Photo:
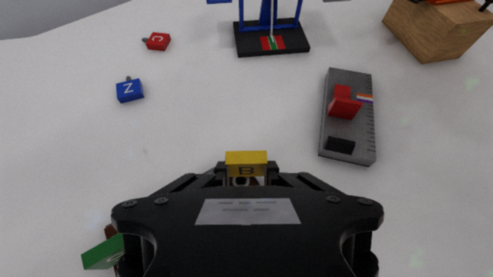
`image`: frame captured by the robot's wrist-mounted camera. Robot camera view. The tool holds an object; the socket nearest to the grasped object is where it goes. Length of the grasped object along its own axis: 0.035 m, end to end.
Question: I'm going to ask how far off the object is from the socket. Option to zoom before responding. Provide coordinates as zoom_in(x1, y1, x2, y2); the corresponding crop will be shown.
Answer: zoom_in(190, 120, 290, 220)
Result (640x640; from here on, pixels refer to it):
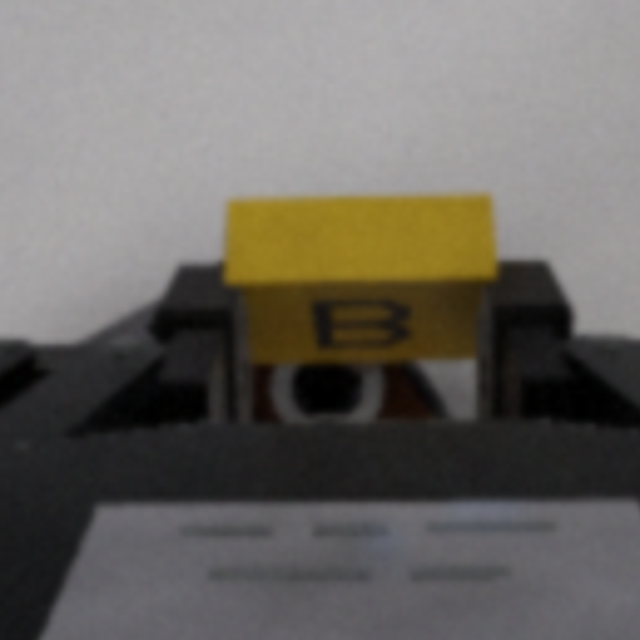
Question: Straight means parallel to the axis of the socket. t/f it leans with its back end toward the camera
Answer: true
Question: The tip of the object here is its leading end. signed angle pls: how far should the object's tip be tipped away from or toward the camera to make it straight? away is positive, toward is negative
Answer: -2°
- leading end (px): (363, 356)
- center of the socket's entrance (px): (327, 386)
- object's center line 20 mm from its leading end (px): (361, 294)
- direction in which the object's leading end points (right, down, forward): [0.01, 0.48, 0.88]
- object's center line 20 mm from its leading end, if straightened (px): (365, 288)
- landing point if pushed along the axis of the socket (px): (363, 384)
